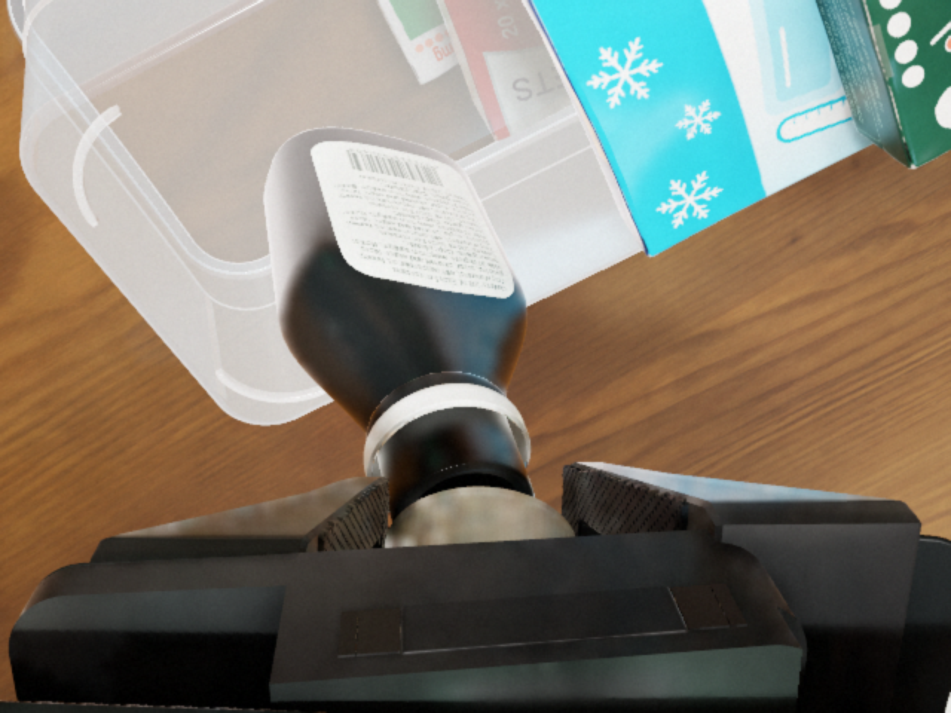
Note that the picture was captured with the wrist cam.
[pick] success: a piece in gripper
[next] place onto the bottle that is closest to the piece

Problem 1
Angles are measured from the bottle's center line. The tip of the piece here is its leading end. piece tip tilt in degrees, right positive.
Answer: 15
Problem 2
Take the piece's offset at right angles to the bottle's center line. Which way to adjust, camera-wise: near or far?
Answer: Far.
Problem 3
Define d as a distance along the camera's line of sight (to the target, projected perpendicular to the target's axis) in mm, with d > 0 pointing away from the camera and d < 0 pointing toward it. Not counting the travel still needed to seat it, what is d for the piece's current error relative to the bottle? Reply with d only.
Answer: -4.6
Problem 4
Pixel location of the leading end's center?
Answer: [481, 549]
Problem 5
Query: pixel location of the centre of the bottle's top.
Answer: [465, 515]
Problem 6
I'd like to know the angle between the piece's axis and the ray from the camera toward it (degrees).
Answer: 52
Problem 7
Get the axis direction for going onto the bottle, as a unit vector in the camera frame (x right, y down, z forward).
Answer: [-0.22, -0.61, 0.76]
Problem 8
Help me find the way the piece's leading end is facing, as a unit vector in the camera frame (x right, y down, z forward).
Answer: [0.02, -0.67, 0.74]
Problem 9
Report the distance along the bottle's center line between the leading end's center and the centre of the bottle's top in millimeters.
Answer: 11.9 mm
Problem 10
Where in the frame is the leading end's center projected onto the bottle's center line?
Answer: [481, 568]
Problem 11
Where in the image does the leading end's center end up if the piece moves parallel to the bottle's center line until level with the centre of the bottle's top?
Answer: [464, 495]
